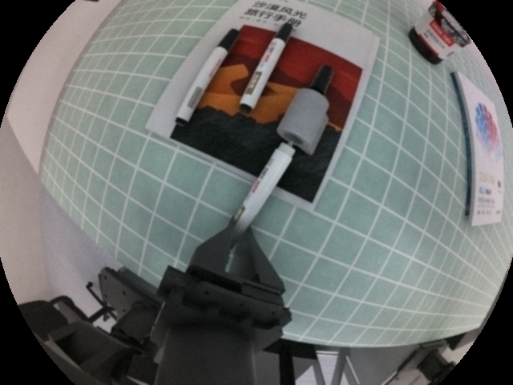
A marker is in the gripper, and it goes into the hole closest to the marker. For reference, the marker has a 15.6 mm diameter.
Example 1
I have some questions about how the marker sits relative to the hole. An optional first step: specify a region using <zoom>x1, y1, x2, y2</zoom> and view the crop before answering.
<zoom>220, 130, 320, 230</zoom>
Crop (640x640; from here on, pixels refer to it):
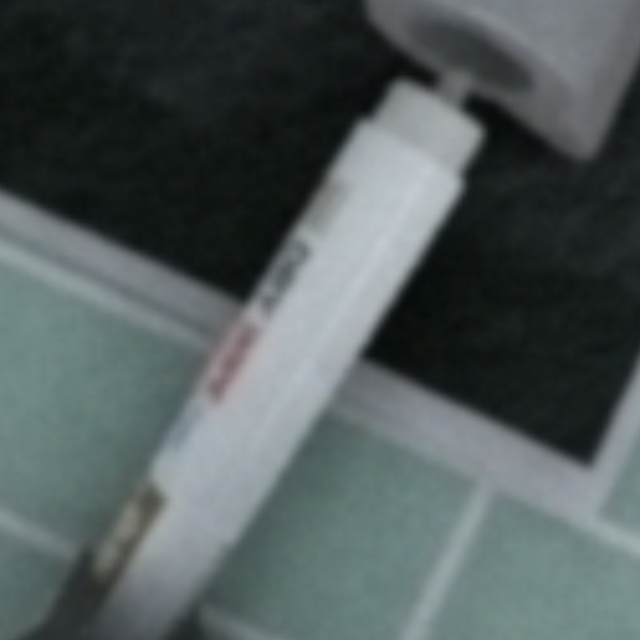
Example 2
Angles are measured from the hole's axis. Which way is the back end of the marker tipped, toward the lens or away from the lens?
Away from the lens
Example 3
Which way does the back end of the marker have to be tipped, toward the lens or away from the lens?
Toward the lens
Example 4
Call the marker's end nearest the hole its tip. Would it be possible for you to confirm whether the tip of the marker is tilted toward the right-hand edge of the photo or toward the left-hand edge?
It is tilted toward the right-hand edge.
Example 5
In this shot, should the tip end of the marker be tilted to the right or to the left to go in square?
It should be tilted to the left.
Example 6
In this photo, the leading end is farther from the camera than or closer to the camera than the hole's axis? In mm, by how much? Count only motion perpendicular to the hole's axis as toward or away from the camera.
Hard to tell from this view: somewhere between 3.0 mm closer and 7.0 mm farther. A closer look or another angle would help.
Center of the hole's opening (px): (470, 55)
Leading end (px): (463, 69)
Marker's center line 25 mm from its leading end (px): (366, 226)
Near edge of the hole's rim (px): (480, 35)
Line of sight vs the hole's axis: 73°
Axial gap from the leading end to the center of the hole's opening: 2.0 mm
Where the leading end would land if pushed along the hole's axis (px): (470, 56)
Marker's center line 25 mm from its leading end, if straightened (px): (381, 232)
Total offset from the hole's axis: 0.5 mm
